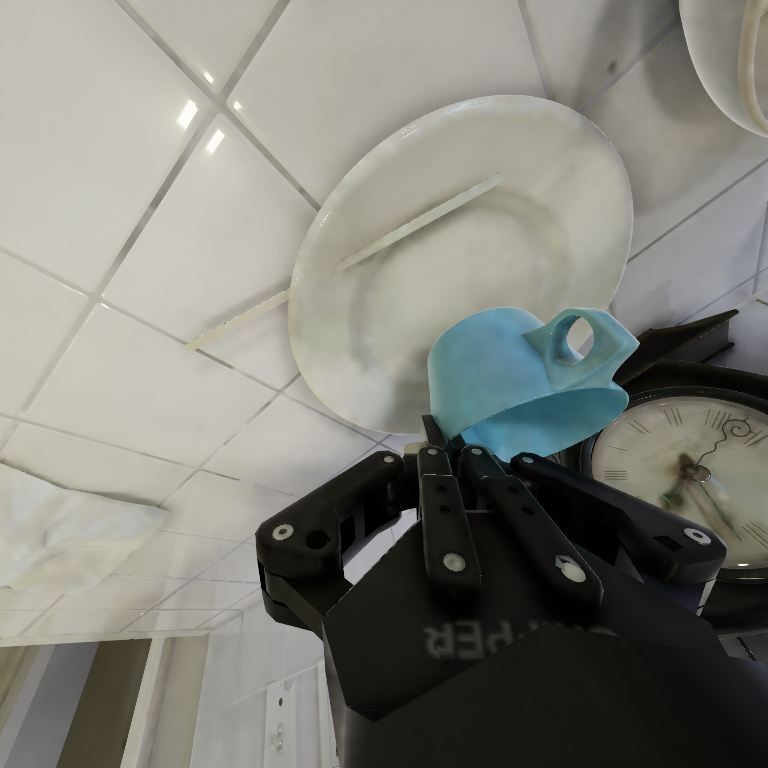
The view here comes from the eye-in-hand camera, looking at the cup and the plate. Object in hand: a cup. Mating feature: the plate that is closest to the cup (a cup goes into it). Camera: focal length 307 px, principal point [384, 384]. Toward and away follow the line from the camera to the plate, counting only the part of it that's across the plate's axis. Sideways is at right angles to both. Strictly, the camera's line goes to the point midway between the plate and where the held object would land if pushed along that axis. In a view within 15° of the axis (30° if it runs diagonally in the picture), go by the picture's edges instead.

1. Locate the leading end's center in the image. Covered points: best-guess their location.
[480, 347]

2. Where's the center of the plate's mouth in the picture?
[465, 328]

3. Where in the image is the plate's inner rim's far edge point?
[519, 397]

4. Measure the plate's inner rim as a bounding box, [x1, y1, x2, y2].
[302, 122, 621, 431]

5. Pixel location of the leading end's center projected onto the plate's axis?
[470, 335]

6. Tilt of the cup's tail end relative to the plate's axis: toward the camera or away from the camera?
away

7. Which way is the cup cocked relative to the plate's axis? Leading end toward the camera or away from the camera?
toward

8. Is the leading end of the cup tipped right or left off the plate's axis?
right

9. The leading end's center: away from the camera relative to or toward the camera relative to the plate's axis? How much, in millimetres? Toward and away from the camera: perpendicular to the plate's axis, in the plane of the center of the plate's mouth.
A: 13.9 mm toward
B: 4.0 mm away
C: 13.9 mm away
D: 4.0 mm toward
C

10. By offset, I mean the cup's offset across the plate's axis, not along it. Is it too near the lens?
No

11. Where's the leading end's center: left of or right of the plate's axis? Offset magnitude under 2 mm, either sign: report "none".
none
